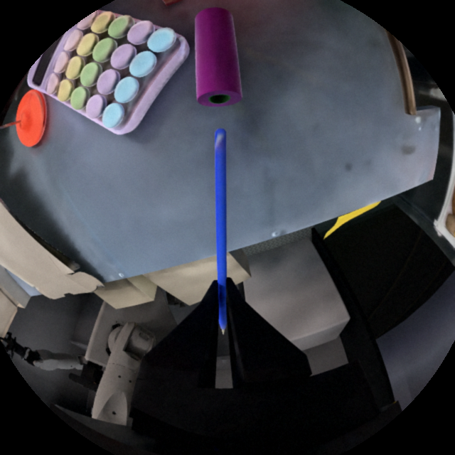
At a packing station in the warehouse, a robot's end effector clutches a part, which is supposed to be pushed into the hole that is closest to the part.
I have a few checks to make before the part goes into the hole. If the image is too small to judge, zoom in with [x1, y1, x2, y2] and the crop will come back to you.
[130, 70, 260, 200]
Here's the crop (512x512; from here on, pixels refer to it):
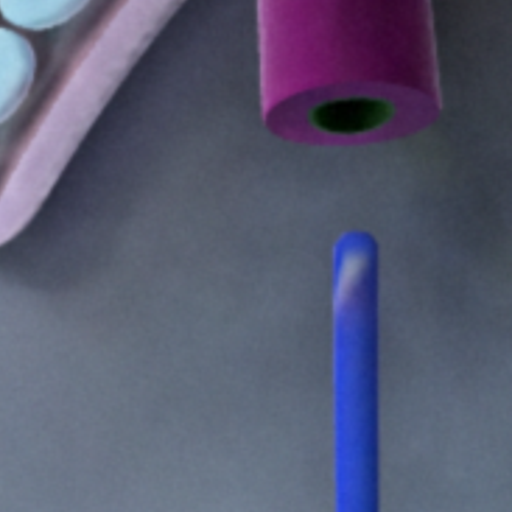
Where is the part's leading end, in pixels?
[356, 232]
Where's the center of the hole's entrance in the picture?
[352, 116]
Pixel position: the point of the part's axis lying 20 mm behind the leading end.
[356, 380]
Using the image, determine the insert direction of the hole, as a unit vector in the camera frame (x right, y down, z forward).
[-0.06, -0.94, -0.33]
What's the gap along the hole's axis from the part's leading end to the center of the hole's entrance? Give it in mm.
12.8 mm
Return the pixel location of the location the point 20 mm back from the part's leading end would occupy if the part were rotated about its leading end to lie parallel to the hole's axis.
[366, 380]
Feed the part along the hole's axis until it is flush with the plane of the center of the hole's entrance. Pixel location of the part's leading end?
[350, 144]
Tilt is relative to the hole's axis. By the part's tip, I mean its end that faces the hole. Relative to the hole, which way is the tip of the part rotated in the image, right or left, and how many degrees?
Right, 4 degrees
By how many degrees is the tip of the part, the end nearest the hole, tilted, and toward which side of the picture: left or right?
4° to the right
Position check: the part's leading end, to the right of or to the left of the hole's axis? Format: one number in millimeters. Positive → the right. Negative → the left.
-0.5
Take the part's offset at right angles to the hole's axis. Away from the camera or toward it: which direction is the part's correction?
Toward the camera.
